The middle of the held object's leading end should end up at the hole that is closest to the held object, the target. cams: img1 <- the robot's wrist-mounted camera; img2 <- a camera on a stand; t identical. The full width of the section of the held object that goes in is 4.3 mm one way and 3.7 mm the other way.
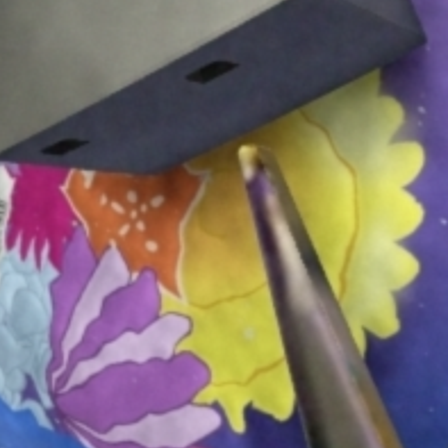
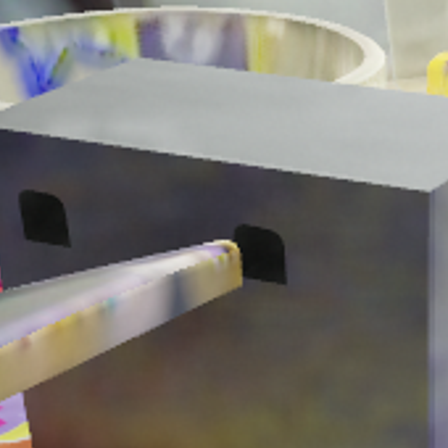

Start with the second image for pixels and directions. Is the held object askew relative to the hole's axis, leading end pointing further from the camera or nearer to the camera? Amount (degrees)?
10° further
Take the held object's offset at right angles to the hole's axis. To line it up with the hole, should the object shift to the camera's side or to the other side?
the other side
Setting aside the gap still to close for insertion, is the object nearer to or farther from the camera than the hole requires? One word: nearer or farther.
nearer
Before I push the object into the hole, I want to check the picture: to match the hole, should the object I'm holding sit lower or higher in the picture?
lower
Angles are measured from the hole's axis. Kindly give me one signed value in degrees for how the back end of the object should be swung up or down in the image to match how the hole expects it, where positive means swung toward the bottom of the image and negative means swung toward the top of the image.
+4°
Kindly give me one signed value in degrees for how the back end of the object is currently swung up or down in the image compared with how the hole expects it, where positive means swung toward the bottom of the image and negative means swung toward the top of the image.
-4°
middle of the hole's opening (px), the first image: x=210, y=71
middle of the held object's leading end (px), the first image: x=251, y=145
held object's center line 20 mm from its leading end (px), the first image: x=311, y=320
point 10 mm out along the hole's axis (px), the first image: x=235, y=152
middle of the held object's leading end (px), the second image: x=232, y=260
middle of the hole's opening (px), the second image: x=259, y=253
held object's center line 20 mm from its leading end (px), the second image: x=120, y=300
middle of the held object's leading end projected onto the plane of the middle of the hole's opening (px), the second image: x=293, y=223
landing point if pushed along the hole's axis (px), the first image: x=221, y=53
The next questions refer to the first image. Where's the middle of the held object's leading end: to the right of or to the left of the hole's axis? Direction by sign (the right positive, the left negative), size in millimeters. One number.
1.8
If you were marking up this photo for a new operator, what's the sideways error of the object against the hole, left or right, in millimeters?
Right, 1.8 mm
